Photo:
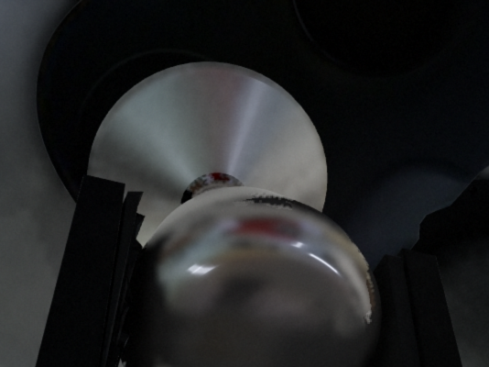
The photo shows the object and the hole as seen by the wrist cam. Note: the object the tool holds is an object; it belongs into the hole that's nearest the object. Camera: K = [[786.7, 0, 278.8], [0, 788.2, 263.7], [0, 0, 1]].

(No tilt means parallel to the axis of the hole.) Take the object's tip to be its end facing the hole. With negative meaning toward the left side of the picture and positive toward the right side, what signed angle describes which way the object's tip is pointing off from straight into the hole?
+2°
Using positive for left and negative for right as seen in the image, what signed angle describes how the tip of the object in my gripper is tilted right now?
-2°
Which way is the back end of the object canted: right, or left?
It's canted left.
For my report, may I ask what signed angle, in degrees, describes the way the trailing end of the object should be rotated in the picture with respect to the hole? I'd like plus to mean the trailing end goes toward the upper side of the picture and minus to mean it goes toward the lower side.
+4°
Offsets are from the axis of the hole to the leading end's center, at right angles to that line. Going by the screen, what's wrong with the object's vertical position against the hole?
It's high
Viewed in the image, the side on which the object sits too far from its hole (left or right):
Right
